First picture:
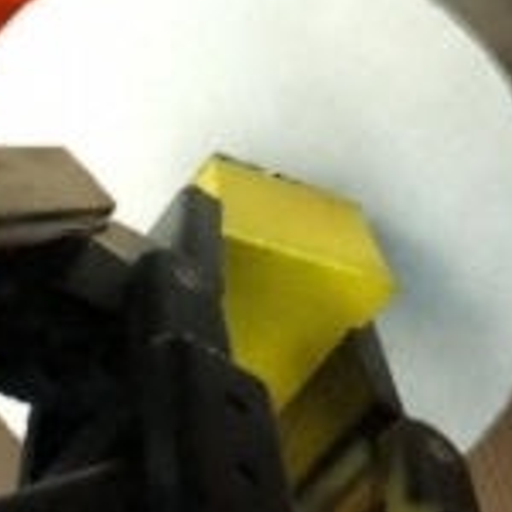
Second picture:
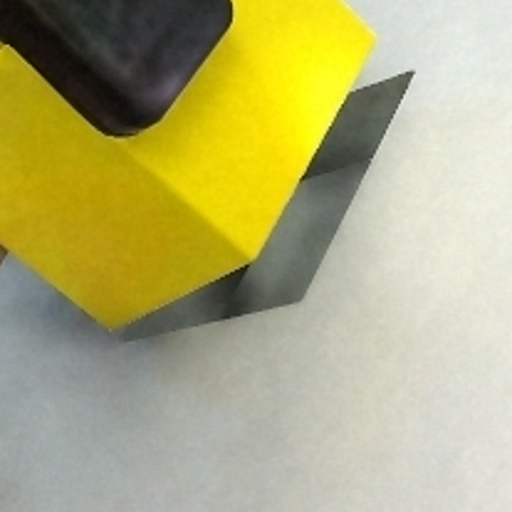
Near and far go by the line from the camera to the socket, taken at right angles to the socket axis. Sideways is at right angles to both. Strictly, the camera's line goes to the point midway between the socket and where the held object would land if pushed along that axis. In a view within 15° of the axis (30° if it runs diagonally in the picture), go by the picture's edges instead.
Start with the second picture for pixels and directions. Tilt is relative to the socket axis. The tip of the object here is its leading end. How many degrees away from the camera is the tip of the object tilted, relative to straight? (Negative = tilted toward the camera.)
-10°
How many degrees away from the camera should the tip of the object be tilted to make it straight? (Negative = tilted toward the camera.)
10°
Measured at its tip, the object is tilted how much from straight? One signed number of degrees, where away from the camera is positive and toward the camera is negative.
-10°
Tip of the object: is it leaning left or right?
Right.
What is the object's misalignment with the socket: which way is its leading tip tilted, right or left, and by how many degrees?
Right, 6 degrees
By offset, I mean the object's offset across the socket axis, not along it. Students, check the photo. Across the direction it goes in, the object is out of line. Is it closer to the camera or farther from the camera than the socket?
Closer
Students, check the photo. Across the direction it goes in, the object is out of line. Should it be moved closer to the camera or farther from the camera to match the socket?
Farther
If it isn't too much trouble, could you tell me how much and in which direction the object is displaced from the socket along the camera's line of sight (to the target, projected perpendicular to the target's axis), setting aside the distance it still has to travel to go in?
1.6 mm toward the camera
